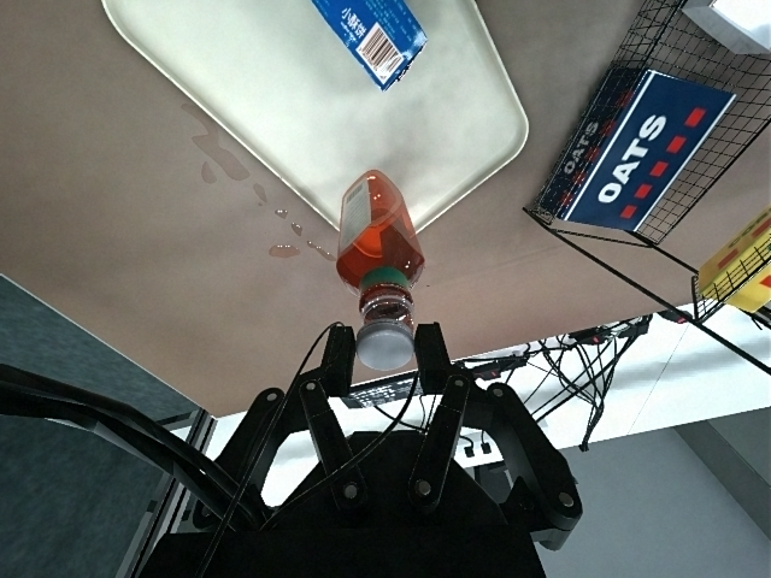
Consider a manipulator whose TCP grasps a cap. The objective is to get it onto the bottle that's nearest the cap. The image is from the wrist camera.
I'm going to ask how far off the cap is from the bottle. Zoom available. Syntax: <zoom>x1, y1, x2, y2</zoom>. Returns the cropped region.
<zoom>320, 270, 450, 400</zoom>
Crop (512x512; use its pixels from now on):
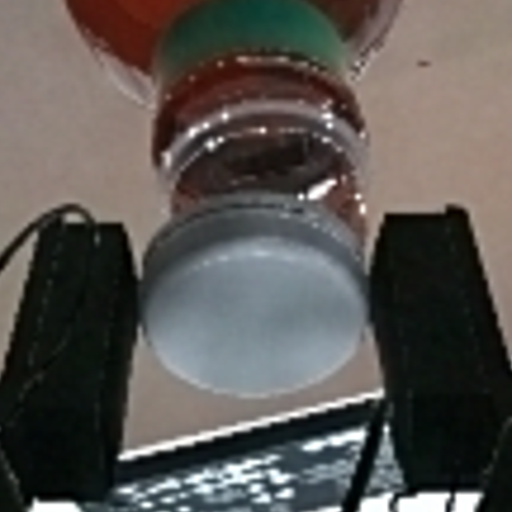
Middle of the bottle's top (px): [270, 241]
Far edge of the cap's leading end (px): [262, 351]
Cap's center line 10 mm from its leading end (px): [254, 319]
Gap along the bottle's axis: 6.0 mm
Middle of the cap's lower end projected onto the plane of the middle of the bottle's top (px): [251, 250]
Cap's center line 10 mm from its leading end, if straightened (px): [258, 321]

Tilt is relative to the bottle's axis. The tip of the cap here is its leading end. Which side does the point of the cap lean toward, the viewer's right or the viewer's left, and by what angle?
The viewer's right, 4°

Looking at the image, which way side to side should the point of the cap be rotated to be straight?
Left

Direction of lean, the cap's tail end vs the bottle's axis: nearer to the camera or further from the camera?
Nearer

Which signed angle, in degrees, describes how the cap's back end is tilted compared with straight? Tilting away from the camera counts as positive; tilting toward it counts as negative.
-4°
